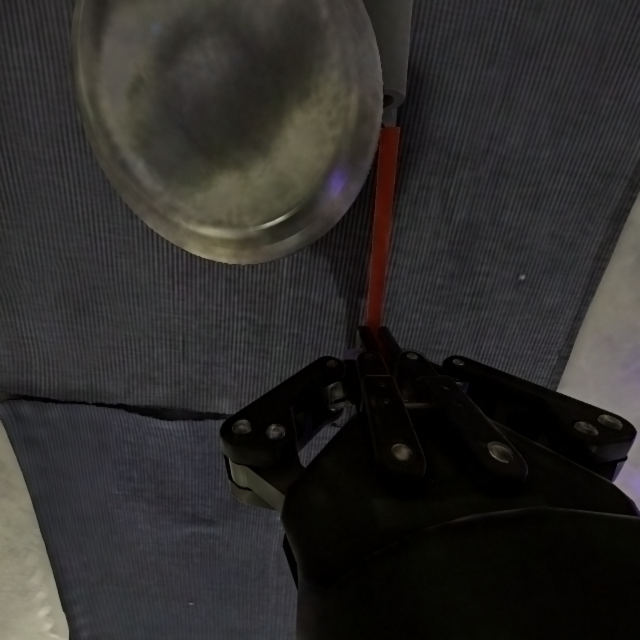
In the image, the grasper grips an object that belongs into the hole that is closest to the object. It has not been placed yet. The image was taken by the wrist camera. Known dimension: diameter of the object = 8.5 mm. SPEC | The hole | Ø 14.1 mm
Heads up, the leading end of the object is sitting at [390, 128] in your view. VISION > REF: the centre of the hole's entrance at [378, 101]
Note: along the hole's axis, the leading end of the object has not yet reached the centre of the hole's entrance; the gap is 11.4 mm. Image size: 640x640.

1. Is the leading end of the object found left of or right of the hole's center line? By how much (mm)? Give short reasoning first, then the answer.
Leading end at [390, 128], hole at [378, 101]
Gap along the axis ≈ 11.4 mm
Pushed straight in, it lands at [392, 98]
Its miss has a component of 13.8 px right
Scale that way ≈ 2.3 px/mm
Offset = 13.8 / 2.3 = 6.0 mm
Final answer: 6.0 mm right

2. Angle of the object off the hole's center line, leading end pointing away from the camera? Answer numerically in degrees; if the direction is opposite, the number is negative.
-6

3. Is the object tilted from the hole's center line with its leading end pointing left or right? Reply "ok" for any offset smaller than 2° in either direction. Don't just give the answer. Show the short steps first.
Leading end at [390, 128]
50 mm back along its center line: [380, 241]
If it were straight, that would be at [382, 242]
The difference has a component of 2.2 px left
At about 1.96 px/mm, that's 2.2 / 1.96 = 1.1 mm
Its rear end leans asin(1.1 / 50) = 1° that way, so its leading end points right
Final answer: ok
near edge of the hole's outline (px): [378, 94]
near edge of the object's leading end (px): [390, 126]
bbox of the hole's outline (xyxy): [362, 94, 394, 108]
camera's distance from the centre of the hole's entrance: 16.0 cm
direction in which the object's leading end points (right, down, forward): [0.00, -0.91, -0.41]
